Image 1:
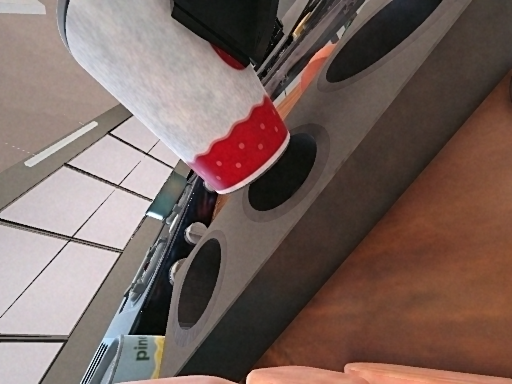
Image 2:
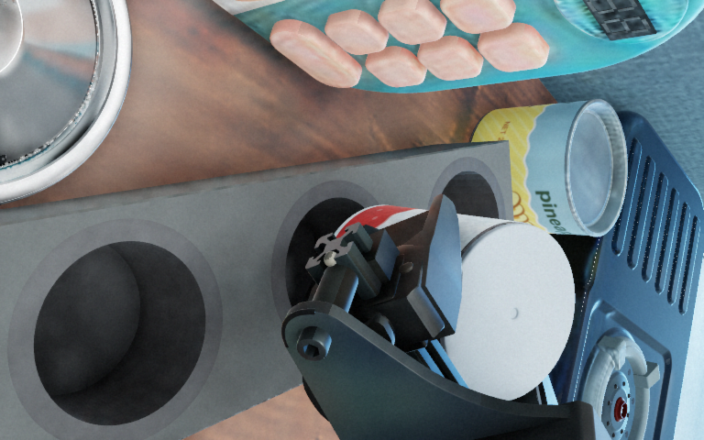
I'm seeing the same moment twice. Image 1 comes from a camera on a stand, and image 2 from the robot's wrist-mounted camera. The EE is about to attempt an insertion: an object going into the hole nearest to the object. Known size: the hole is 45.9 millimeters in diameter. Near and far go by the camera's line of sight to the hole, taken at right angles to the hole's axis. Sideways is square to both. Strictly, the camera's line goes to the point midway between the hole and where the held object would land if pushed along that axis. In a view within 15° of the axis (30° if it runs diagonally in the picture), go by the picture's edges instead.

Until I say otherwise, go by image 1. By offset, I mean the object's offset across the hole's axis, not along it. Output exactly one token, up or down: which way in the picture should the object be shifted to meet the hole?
up
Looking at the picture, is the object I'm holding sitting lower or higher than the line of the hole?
lower
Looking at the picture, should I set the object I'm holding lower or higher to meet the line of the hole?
higher
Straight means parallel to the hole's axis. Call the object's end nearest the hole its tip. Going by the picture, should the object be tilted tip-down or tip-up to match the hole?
tip-up
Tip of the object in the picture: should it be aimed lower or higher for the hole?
higher
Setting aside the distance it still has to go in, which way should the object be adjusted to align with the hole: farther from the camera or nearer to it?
Nearer
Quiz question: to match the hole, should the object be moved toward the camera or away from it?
Toward it
